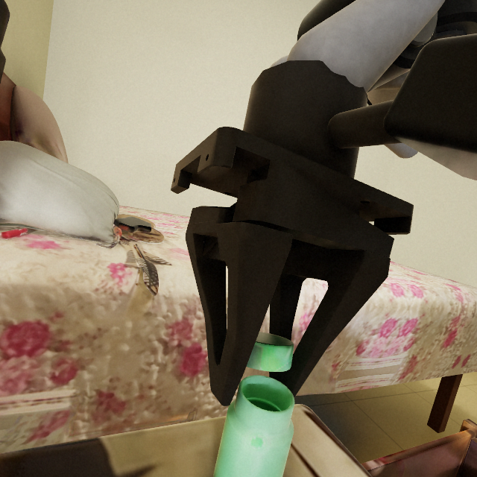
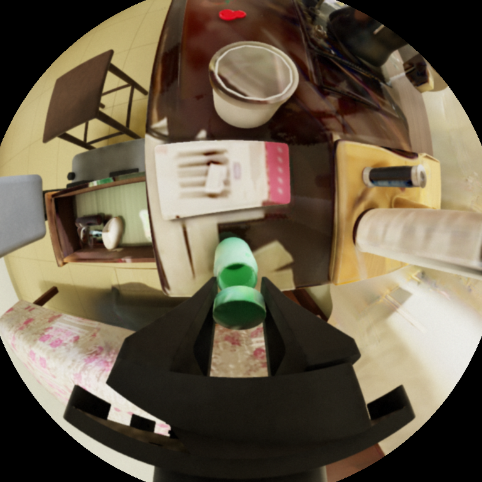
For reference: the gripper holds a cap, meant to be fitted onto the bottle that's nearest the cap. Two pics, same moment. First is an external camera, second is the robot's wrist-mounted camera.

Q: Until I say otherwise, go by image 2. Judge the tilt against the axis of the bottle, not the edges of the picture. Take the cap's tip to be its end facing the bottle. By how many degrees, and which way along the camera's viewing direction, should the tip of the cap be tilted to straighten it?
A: 14° away from the camera

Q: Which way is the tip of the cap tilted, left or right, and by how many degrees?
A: Right, 7 degrees

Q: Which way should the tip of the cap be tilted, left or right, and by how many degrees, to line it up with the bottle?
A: Left, 7 degrees

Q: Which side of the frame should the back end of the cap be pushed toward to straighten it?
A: Right

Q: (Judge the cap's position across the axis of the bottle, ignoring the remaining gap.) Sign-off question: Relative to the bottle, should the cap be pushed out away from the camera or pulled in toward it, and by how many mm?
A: In toward the camera, 10.3 mm
